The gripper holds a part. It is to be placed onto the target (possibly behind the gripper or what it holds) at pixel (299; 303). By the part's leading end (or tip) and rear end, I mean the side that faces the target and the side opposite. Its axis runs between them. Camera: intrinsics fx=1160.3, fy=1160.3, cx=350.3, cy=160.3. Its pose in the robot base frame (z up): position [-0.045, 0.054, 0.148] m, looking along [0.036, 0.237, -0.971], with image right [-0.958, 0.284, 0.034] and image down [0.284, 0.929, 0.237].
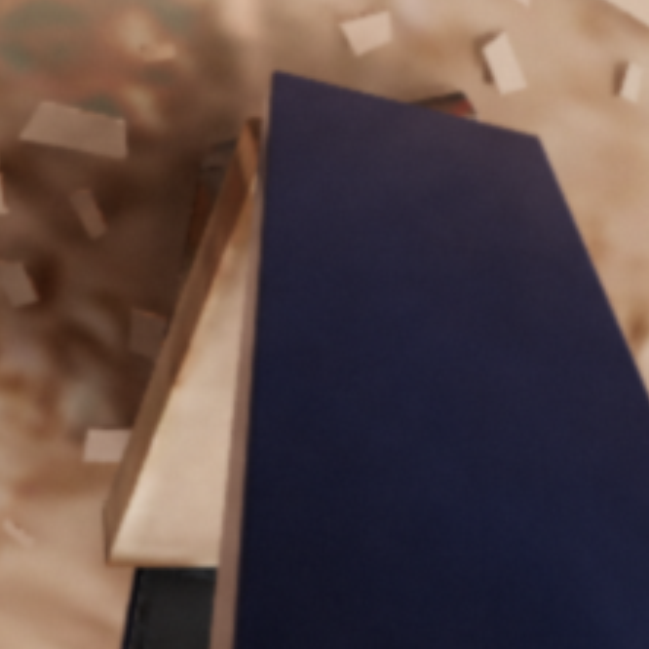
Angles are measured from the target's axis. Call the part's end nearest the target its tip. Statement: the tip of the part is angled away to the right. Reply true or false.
false
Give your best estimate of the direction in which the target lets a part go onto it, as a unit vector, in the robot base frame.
[0.00, 0.00, -1.00]
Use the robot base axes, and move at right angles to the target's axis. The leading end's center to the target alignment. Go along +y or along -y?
+y
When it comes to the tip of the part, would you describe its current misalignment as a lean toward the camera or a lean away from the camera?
Toward
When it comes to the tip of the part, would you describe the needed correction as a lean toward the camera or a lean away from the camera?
Away
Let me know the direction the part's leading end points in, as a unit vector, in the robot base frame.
[0.09, -0.35, -0.93]
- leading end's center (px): [295, 342]
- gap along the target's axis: 14 mm
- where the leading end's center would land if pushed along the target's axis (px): [297, 296]
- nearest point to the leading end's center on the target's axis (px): [298, 349]
